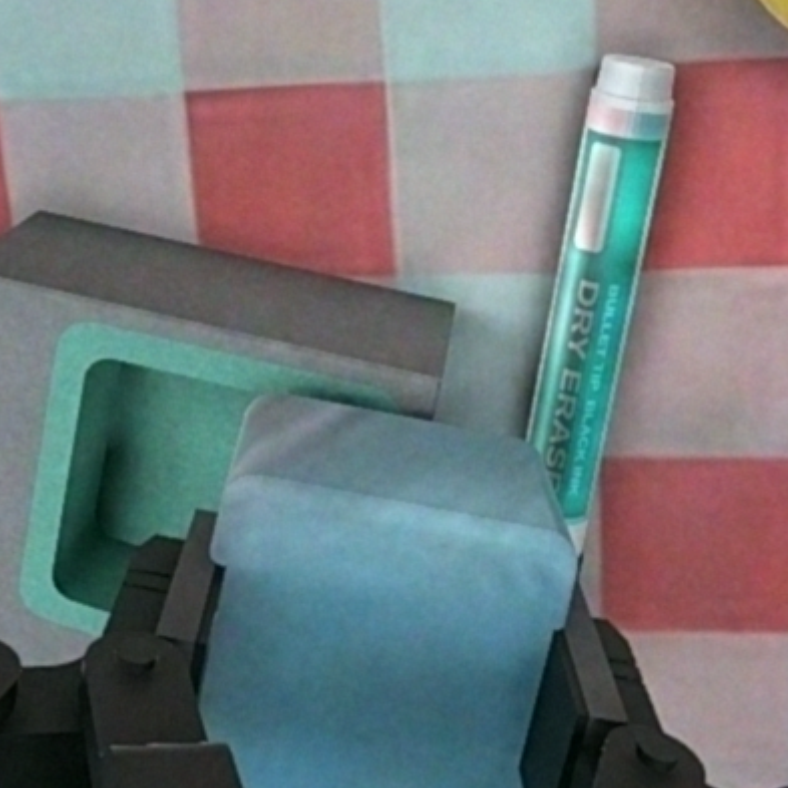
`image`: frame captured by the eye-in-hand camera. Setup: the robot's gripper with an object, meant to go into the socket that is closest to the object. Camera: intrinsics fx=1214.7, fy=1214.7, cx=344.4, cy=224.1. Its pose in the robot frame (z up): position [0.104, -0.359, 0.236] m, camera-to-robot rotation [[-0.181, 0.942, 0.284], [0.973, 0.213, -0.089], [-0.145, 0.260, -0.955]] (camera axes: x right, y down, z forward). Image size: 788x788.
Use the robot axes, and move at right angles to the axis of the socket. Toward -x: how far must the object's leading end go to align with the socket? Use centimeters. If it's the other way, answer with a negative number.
-0.56
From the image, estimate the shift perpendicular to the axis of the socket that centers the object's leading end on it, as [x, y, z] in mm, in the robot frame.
[5.6, -30.9, 0.0]
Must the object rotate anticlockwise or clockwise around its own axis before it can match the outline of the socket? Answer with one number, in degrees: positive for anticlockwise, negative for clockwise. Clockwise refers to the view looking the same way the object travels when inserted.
0
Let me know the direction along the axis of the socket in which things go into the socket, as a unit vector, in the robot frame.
[0.00, 0.00, -1.00]
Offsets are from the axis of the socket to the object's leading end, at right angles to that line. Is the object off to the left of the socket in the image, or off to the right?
It's off to the right.
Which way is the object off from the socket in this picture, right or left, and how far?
Right, 29.7 mm
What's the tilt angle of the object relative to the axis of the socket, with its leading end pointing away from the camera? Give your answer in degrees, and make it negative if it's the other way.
6
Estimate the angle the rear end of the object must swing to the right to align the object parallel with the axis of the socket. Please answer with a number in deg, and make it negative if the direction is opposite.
-6
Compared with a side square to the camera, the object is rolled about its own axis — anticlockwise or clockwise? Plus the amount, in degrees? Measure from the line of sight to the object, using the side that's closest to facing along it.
11° clockwise
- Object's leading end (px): (368, 552)
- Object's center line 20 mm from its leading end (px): (367, 611)
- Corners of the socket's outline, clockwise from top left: (81, 351), (372, 419), (319, 676), (47, 607)
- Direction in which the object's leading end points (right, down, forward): [0.02, -0.20, 0.98]
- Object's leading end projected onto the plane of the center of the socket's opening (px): (373, 531)
